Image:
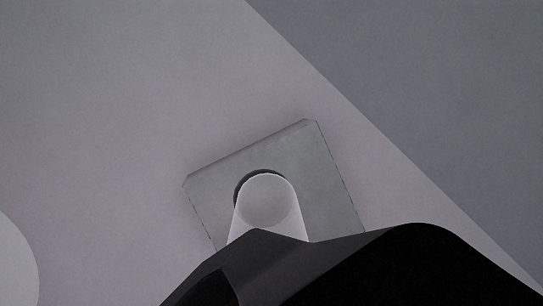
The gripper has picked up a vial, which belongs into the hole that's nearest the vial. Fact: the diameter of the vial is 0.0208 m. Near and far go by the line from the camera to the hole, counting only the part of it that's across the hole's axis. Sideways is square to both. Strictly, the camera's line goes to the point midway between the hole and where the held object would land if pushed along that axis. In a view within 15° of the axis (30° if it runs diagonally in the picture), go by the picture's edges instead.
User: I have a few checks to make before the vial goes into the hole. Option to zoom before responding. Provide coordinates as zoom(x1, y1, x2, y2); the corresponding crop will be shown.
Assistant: zoom(210, 160, 320, 270)
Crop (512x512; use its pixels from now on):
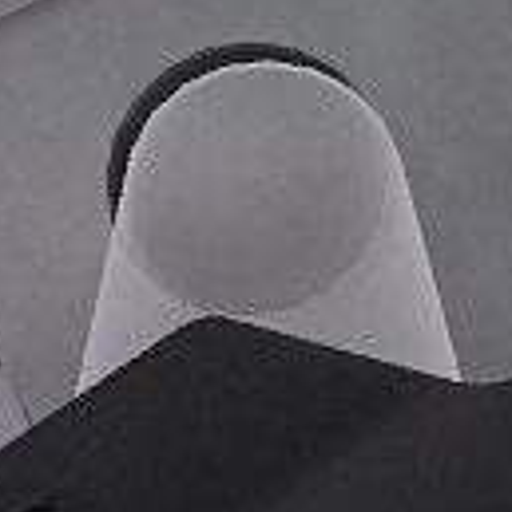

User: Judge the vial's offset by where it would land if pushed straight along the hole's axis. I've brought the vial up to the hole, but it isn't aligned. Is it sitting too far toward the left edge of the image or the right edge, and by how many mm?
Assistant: The right edge, 0.9 mm

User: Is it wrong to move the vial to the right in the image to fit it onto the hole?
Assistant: Yes

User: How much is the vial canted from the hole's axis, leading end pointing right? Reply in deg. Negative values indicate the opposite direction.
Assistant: 7

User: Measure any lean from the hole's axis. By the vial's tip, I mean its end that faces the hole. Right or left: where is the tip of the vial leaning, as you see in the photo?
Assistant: right

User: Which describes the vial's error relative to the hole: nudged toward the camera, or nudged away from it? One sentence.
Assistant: It's nudged away from the camera.

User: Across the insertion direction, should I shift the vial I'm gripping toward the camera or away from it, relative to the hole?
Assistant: I should shift it toward the camera.
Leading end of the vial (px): [264, 189]
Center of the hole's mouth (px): [248, 180]
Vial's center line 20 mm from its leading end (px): [266, 295]
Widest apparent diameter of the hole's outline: 284 px
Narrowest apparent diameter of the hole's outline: 270 px
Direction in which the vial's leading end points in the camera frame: [-0.02, -0.21, 0.98]
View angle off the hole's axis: 16 degrees
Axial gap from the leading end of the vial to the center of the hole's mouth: 1.9 mm
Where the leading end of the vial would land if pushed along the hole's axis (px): [261, 183]
